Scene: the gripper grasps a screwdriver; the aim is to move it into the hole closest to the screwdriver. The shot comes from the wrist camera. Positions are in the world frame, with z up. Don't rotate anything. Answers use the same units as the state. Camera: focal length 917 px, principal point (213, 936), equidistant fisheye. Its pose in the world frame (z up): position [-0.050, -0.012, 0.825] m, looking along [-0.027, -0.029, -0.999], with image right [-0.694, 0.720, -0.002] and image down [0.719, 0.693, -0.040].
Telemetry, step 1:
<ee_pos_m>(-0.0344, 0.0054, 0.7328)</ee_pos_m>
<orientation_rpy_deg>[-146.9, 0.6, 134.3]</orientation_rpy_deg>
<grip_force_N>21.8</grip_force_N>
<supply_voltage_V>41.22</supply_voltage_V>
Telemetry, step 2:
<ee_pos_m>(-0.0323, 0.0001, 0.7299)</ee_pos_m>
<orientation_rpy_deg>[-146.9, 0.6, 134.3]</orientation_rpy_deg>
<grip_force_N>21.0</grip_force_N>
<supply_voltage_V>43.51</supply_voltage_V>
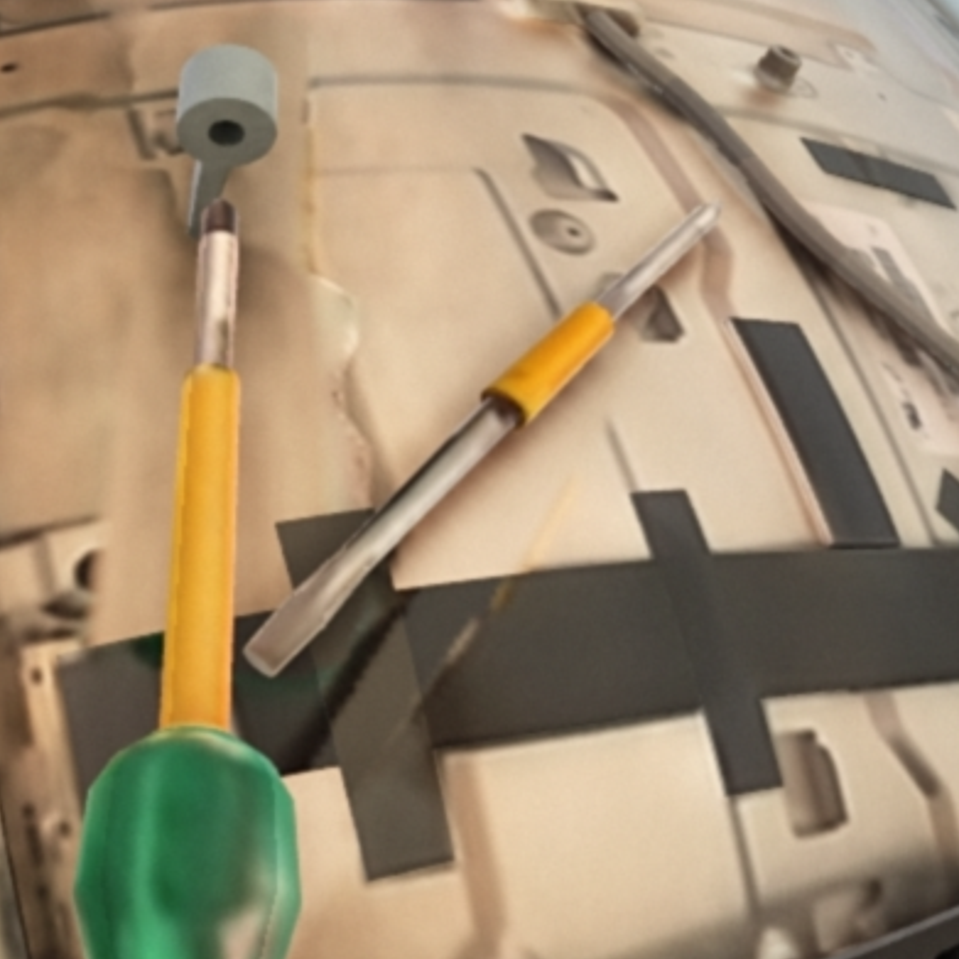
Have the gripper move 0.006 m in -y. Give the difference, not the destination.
(0.0000, -0.0060, 0.0000)
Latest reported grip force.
21.0 N
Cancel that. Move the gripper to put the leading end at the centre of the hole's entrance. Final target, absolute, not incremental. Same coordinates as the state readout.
(-0.0503, -0.0157, 0.7274)
